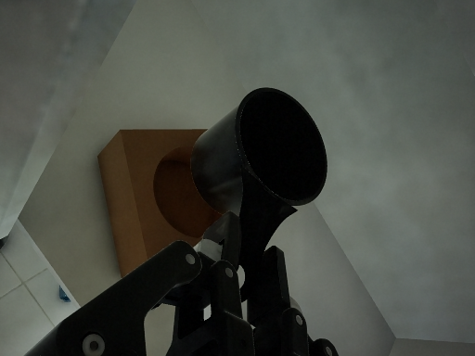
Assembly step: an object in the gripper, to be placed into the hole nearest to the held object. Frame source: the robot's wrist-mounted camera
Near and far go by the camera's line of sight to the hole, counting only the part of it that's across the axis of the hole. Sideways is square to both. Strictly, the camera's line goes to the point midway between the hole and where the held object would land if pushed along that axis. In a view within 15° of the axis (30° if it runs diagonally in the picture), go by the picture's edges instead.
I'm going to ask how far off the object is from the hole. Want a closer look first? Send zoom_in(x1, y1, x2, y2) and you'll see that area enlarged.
zoom_in(80, 80, 310, 310)
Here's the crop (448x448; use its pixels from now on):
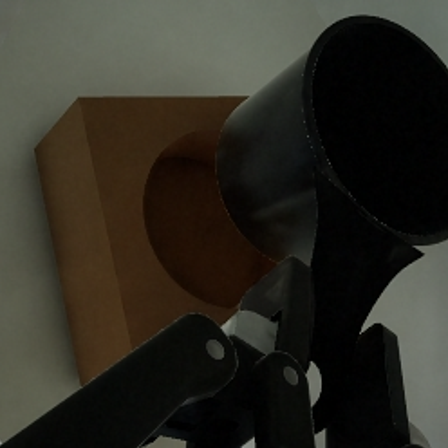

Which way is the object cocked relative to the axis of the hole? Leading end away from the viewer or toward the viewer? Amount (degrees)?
0 deg

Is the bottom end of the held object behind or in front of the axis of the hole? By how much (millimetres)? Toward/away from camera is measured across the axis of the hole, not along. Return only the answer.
16 mm behind

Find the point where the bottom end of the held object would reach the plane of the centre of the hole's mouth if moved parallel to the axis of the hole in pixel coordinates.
(257, 199)

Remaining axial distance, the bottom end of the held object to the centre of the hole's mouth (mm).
25 mm

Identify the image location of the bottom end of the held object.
(292, 181)

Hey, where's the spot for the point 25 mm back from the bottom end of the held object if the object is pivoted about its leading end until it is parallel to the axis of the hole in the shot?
(332, 160)

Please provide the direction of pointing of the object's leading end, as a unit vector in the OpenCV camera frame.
[-0.59, 0.28, 0.75]

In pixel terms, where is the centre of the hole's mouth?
(230, 215)
